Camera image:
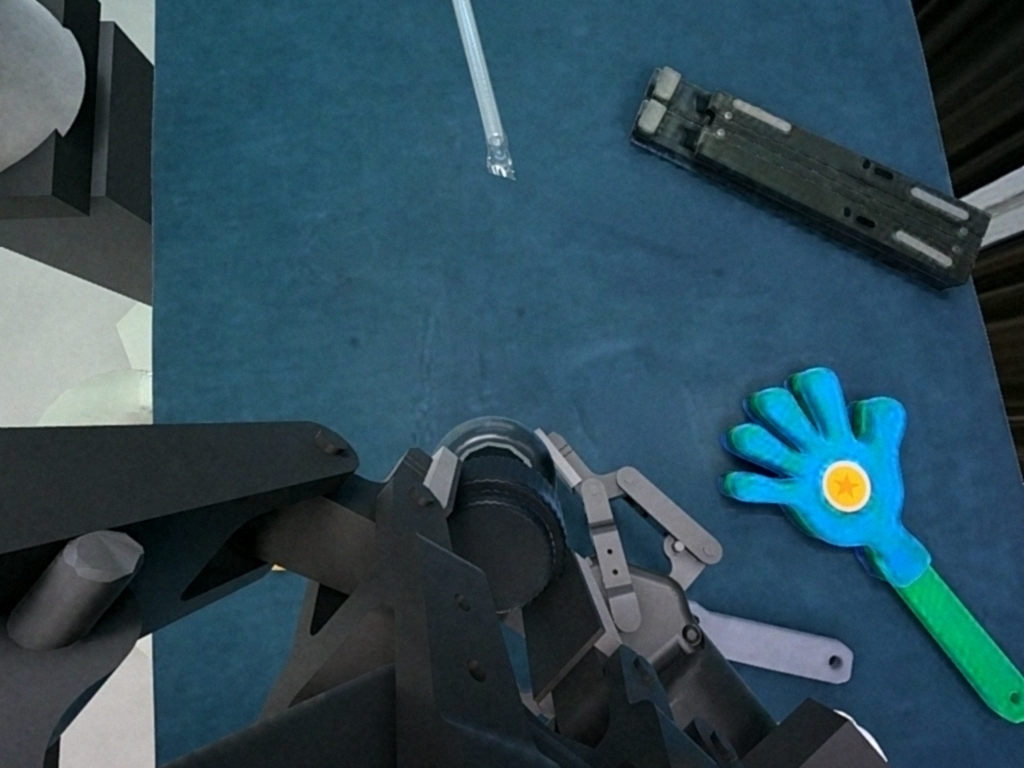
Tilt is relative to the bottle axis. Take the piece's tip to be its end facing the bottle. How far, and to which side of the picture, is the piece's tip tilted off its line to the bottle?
4° to the right
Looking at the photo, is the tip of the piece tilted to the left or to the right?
To the right.
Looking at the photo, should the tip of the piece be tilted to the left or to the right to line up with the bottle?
To the left.
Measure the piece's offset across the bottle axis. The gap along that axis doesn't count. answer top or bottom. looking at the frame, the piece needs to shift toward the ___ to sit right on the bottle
top
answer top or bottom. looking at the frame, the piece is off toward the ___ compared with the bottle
bottom
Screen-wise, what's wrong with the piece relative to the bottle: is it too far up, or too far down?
It's too far down on the screen.
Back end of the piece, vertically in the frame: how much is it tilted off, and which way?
20°, down
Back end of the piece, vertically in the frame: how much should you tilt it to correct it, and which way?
20°, up
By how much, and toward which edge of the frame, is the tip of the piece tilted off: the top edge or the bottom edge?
20° toward the top edge
